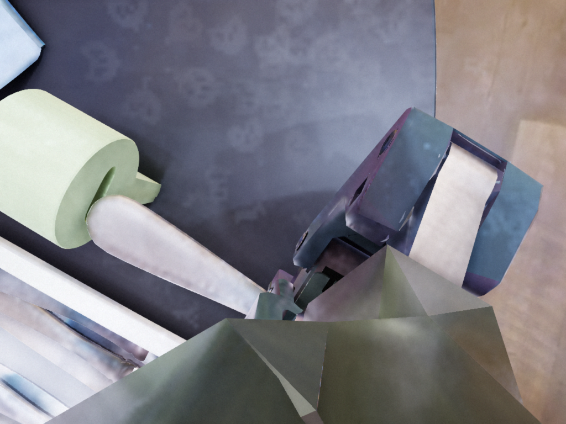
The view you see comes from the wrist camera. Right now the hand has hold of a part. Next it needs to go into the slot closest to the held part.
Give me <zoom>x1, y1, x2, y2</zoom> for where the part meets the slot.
<zoom>0, 130, 270, 400</zoom>
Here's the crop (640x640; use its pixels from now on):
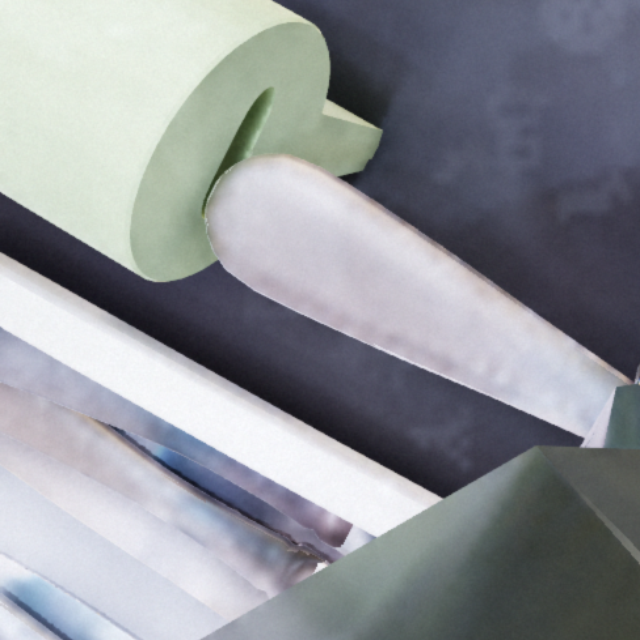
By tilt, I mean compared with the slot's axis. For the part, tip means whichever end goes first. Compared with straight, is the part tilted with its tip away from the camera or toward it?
It's tilted with its tip toward the camera.
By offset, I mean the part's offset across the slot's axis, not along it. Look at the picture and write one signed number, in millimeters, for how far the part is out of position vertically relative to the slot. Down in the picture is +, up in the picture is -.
+6 mm
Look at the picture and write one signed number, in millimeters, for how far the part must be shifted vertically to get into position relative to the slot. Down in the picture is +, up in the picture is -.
-6 mm
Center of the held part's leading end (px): (213, 187)
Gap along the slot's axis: 2 mm
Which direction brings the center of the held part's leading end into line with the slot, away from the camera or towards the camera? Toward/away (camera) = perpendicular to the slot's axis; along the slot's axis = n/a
Away
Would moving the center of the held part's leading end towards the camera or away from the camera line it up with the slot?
Away
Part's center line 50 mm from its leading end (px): (508, 353)
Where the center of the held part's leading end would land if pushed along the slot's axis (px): (202, 180)
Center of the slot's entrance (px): (238, 153)
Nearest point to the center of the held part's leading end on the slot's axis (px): (250, 159)
